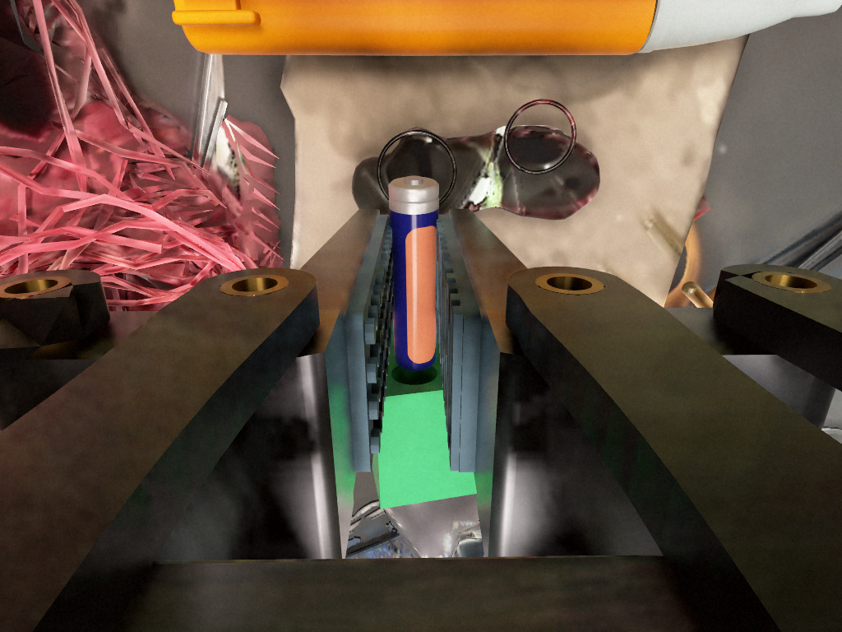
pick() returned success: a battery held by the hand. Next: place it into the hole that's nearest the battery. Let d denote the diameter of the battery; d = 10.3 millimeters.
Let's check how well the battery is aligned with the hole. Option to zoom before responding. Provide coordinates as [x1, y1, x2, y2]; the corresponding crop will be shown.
[240, 220, 490, 470]
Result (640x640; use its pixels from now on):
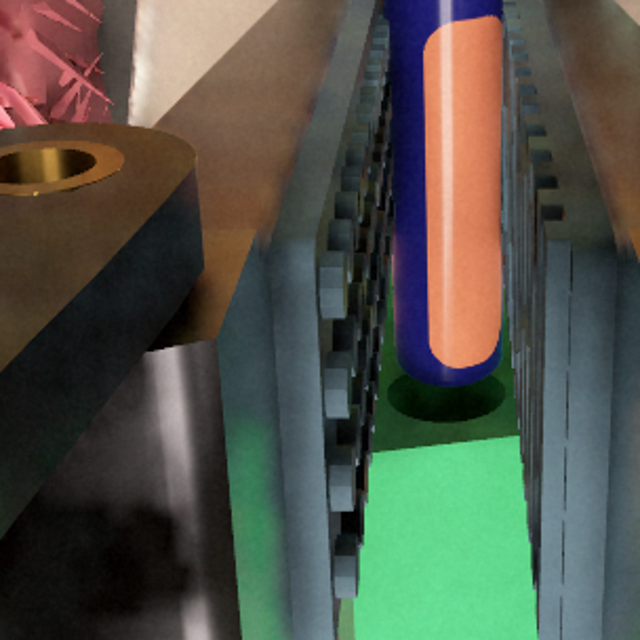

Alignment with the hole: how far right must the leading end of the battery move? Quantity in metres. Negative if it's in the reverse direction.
-0.0003

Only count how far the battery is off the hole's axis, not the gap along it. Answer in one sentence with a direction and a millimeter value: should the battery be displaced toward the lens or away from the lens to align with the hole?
It should be displaced 2.3 mm toward the lens.

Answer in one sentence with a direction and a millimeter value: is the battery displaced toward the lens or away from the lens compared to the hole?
It is displaced 2.3 mm away from the lens.

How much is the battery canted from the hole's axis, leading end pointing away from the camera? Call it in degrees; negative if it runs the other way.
8

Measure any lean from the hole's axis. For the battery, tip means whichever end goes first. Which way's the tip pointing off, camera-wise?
Away from the camera.
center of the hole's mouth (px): (446, 392)
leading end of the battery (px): (449, 358)
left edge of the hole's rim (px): (386, 393)
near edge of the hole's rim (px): (446, 422)
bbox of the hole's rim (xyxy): [386, 365, 505, 422]
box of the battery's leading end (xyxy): [395, 328, 502, 390]
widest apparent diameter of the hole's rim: 119 px
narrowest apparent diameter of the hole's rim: 57 px
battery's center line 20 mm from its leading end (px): (447, 171)
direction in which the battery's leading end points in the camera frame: [0.00, 0.87, 0.50]
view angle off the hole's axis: 62°
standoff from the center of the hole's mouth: 0.0024 m
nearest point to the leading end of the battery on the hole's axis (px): (446, 369)
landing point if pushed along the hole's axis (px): (449, 381)
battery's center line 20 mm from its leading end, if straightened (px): (446, 159)
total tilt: 8°
